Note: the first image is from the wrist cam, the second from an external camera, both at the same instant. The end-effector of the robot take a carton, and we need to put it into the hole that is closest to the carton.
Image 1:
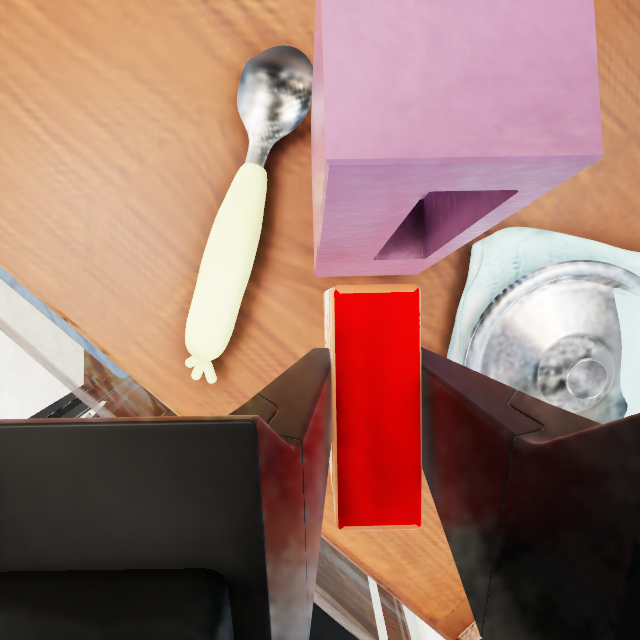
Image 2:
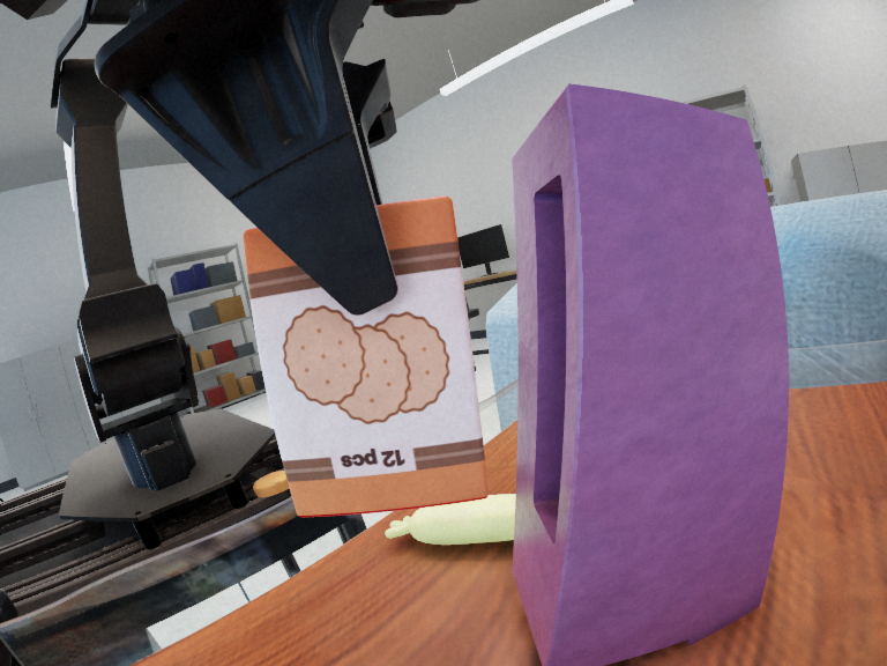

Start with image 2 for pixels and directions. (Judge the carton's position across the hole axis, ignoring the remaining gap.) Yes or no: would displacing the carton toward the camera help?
Yes
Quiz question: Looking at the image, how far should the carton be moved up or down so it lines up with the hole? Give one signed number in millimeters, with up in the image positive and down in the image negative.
-4.5 mm
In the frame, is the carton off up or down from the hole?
up
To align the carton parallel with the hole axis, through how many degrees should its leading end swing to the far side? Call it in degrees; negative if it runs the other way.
1
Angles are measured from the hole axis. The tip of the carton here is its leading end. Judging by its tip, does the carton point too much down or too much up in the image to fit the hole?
up
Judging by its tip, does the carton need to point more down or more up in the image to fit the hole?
down
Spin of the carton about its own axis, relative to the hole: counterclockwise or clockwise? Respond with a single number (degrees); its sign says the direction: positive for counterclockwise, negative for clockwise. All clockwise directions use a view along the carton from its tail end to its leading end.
1
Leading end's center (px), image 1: (358, 288)
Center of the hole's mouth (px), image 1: (425, 235)
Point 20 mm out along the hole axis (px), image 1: (428, 307)
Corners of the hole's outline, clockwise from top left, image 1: (425, 191), (521, 189), (425, 258), (372, 260)
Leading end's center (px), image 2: (469, 350)
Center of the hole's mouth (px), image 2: (550, 367)
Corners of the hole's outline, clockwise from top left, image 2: (533, 193), (561, 172), (554, 546), (533, 503)
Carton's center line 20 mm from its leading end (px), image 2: (386, 362)
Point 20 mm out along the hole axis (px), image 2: (451, 372)
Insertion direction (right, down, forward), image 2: [1.00, -0.04, 0.05]
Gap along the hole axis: 14.2 mm
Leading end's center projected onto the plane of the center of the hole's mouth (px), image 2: (527, 348)
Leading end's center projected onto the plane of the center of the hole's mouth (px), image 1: (356, 235)
